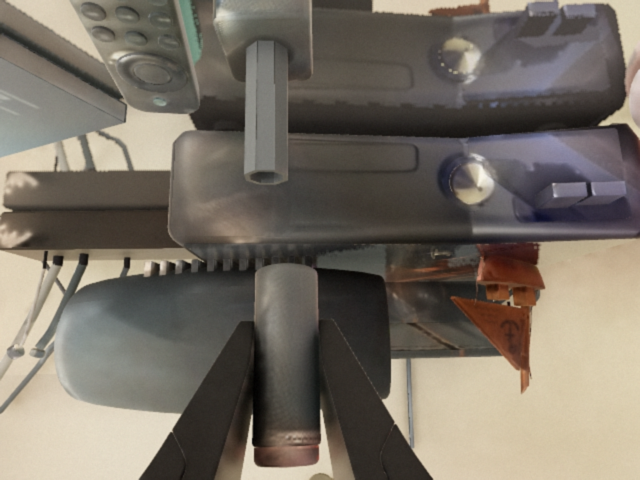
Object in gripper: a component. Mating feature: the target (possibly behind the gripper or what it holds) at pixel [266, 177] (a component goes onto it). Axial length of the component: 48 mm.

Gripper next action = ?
Swing the component's back end 13° to the far side, pivoting on its leading end. Shift the component 5.7 mm left and 2.5 mm to the near side. Then slide it straight on.
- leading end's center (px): [286, 274]
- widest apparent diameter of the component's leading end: 62 px
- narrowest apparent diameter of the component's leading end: 21 px
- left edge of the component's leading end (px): [255, 274]
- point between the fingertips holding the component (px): [292, 325]
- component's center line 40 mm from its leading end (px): [286, 431]
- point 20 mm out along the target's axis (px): [265, 246]
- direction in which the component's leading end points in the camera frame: [-0.03, -0.91, 0.42]
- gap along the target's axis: 27.4 mm
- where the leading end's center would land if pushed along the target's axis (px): [286, 180]
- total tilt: 13°
